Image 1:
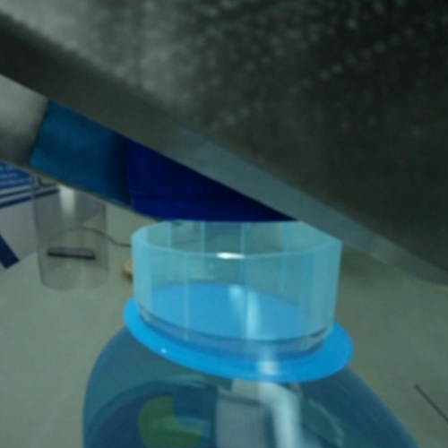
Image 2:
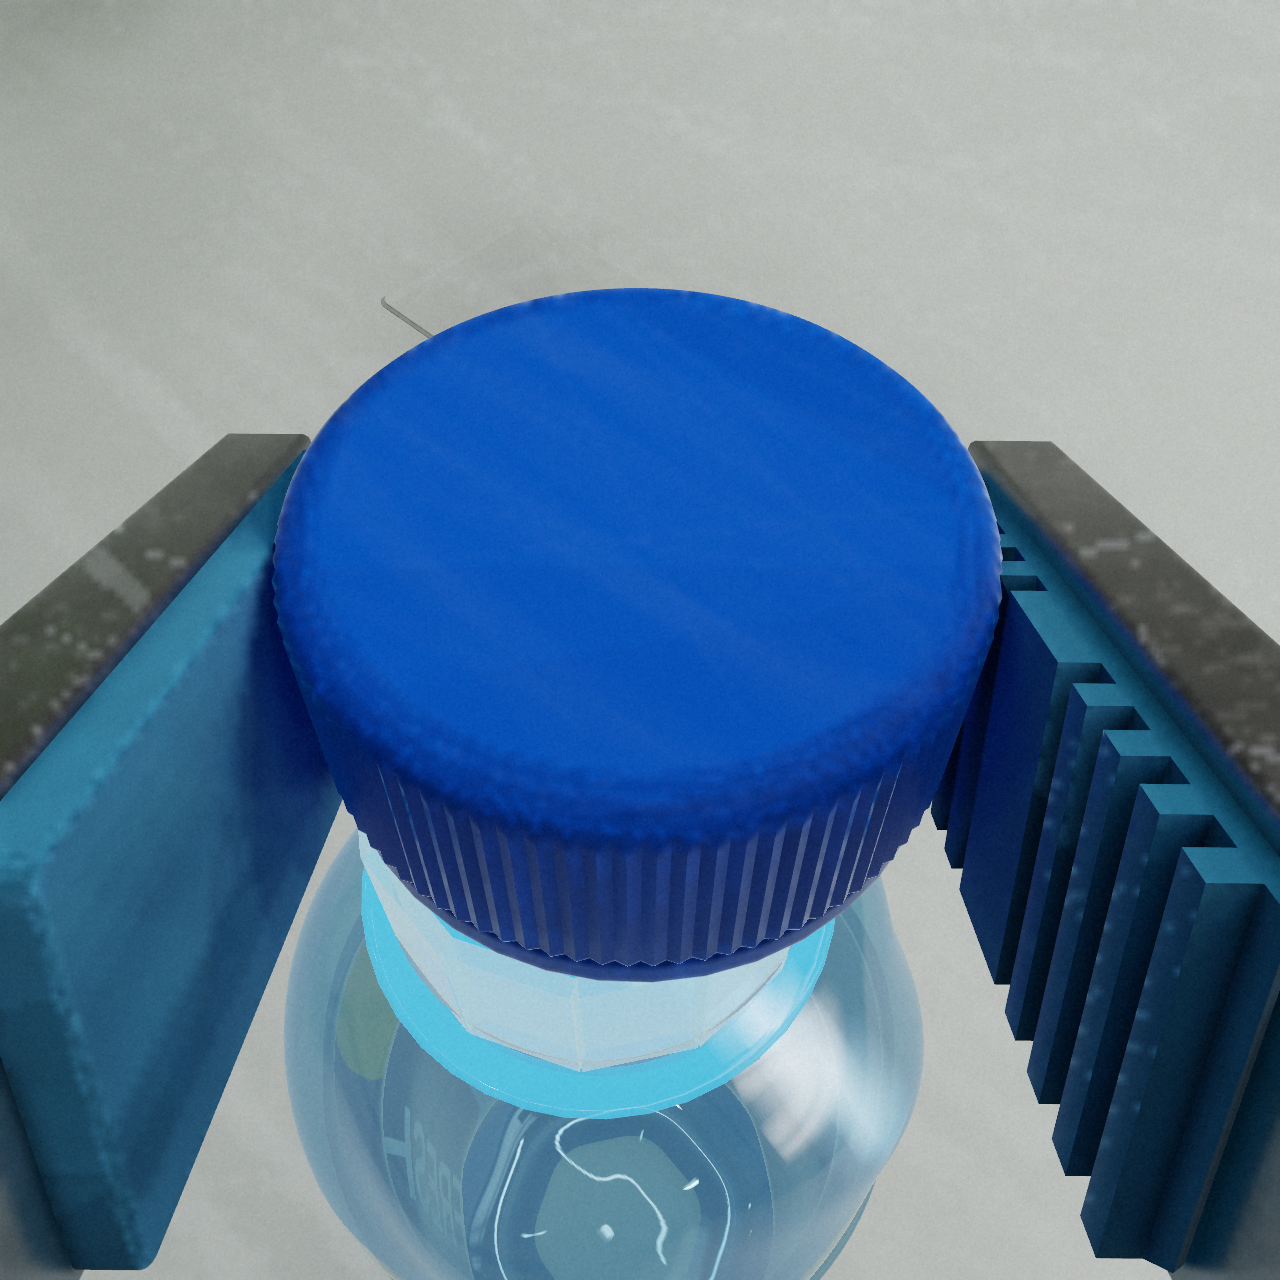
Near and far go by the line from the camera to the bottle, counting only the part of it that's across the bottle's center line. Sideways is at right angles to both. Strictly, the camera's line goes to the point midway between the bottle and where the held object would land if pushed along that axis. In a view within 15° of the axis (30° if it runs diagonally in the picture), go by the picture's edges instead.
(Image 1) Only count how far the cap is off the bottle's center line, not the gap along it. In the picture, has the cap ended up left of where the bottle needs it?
No
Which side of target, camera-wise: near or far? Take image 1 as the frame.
Near.
